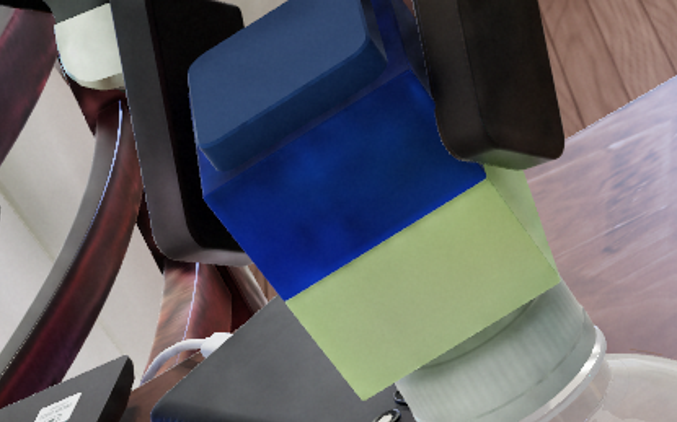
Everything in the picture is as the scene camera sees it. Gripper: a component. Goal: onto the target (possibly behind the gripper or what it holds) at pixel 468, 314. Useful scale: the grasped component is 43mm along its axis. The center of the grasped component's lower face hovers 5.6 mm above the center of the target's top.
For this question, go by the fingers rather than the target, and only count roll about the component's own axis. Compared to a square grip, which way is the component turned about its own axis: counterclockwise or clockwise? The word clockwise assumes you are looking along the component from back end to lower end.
Counterclockwise
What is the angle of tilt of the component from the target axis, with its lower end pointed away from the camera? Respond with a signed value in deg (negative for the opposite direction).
7
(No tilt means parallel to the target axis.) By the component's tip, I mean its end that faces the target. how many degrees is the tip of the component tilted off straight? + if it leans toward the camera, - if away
-7°
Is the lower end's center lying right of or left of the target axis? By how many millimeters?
0.3 mm left
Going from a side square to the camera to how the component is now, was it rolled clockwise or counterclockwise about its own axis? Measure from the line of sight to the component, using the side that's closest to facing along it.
Clockwise
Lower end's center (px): (446, 285)
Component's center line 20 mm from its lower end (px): (369, 181)
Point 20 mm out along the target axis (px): (394, 201)
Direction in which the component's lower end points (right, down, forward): [0.50, 0.68, 0.53]
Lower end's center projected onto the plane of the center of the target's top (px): (466, 316)
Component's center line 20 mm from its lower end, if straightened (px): (372, 170)
